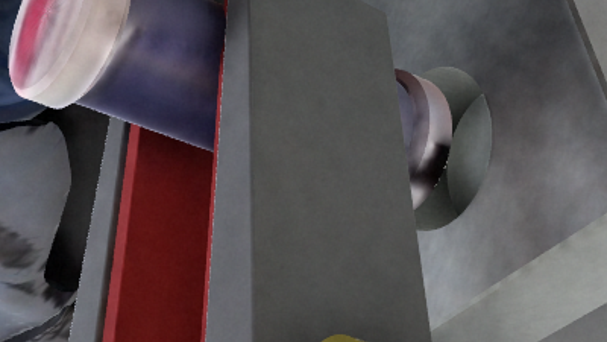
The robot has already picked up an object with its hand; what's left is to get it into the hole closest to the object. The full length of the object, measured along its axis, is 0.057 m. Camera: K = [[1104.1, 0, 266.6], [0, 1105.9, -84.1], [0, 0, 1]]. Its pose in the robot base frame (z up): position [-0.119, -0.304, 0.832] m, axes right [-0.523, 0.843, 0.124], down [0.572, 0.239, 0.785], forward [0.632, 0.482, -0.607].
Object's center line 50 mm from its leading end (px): (98, 61)
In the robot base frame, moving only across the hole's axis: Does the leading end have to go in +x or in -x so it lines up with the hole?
+x
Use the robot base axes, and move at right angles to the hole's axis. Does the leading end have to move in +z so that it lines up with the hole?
No
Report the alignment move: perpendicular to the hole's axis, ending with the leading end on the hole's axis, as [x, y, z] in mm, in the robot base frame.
[6.5, 0.0, -5.4]
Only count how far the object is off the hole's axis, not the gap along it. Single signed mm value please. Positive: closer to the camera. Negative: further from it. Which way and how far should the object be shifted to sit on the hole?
-8.3
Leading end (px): (400, 149)
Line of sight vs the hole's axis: 50.4°
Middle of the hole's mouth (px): (432, 147)
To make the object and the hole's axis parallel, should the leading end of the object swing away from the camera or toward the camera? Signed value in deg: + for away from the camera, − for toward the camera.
-1.8
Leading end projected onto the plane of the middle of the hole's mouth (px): (466, 161)
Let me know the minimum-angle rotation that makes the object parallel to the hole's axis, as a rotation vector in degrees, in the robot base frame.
[-3, 0, 4]
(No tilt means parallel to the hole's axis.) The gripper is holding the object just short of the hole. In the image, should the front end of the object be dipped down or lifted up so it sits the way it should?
up
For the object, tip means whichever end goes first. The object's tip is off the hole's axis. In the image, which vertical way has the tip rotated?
Down
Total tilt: 5.2°
